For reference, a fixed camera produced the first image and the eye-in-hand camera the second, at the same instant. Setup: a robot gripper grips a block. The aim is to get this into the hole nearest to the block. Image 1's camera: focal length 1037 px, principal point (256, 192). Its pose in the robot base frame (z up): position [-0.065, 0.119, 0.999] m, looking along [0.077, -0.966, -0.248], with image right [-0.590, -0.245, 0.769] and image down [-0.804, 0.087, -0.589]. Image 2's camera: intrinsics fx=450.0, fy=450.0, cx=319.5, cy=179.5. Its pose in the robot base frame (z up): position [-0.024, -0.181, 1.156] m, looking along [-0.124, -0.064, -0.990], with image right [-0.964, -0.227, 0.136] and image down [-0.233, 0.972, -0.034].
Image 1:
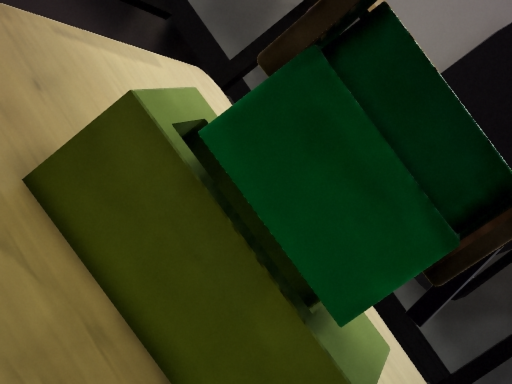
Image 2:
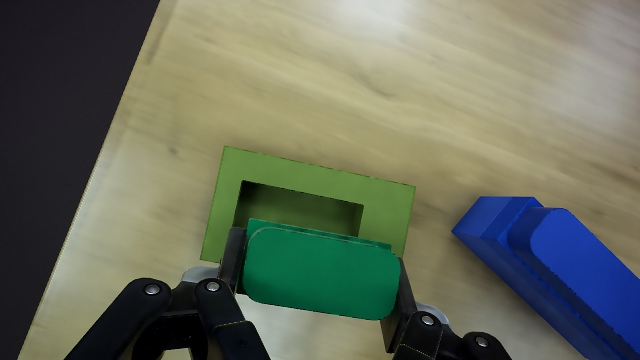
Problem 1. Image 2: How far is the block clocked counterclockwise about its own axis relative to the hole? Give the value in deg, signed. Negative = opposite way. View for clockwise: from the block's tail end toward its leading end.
0.8

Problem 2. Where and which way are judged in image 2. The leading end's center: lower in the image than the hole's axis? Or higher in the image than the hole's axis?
Lower

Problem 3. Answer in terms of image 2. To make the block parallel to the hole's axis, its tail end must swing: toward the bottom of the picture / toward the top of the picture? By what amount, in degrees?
2.1 degrees down

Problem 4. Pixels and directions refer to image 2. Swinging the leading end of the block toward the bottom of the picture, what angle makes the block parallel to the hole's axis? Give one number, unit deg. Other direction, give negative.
-2.1

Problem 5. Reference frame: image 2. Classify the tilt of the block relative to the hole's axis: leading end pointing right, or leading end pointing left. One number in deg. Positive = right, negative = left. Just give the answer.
-1.1
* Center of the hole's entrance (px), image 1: (256, 211)
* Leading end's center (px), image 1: (278, 222)
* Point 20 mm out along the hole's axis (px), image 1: (310, 170)
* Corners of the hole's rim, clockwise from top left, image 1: (171, 123), (205, 118), (333, 291), (314, 316)
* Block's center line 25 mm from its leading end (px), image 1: (352, 168)
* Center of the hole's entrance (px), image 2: (297, 224)
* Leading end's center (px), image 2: (305, 259)
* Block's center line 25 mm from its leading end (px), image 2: (311, 264)
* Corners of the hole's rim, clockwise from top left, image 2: (241, 179), (364, 204), (351, 268), (227, 244)
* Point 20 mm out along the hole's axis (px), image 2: (301, 227)
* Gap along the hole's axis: 7 mm
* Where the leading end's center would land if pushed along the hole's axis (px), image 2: (303, 257)
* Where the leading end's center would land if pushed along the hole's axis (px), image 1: (257, 238)

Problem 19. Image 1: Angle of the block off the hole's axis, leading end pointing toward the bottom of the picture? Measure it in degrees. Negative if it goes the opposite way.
-0.7

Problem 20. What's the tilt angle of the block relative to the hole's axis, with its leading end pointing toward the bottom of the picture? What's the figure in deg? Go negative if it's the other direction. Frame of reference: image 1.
-0.7
